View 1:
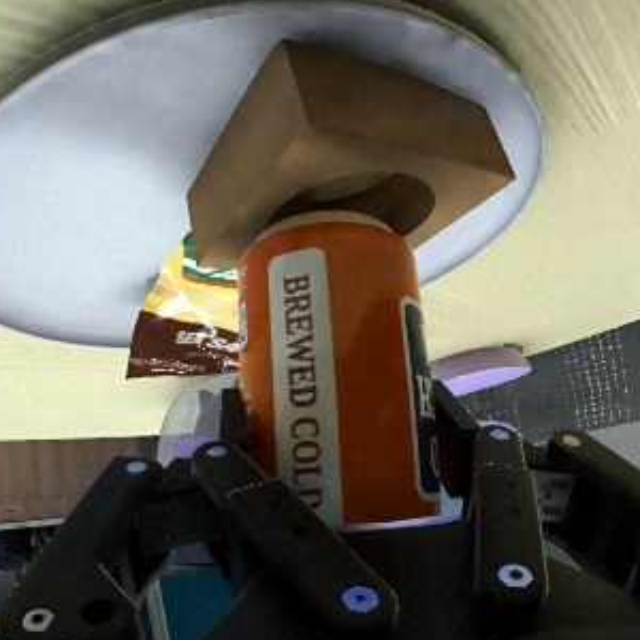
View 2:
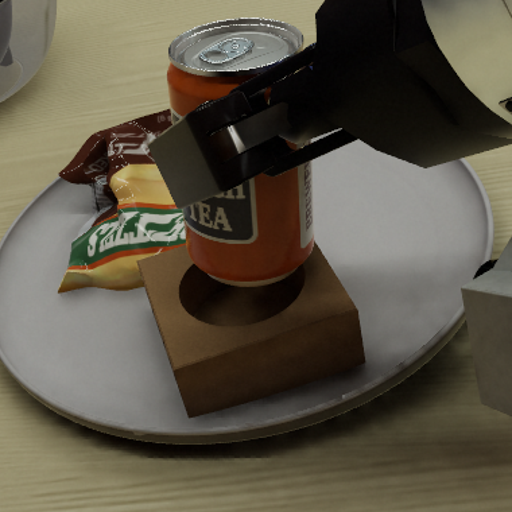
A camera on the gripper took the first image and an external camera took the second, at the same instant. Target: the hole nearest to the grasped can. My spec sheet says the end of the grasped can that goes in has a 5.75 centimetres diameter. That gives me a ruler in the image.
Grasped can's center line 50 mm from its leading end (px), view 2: (244, 162)
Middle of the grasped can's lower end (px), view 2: (251, 257)
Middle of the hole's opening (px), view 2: (241, 281)
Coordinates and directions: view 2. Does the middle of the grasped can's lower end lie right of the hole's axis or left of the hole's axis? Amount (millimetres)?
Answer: Right, 7 mm
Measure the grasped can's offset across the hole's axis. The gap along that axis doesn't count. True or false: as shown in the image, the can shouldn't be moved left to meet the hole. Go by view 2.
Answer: False
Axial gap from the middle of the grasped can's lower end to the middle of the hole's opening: 6 mm
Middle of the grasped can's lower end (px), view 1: (324, 245)
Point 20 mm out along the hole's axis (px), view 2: (233, 248)
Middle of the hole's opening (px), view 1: (351, 221)
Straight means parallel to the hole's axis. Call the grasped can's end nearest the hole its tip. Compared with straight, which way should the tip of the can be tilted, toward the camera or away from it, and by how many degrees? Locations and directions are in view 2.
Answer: Away from the camera, 3°
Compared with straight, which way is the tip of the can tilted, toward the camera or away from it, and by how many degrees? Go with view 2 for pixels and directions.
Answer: Toward the camera, 3°
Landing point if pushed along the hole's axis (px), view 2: (253, 267)
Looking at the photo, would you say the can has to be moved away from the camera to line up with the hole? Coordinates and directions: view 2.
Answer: No
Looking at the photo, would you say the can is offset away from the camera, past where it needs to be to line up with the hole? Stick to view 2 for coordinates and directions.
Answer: Yes
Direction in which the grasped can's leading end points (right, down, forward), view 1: [-0.03, -0.97, 0.24]
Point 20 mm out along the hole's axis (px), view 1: (365, 275)
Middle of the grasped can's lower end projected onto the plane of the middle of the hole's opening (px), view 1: (320, 229)
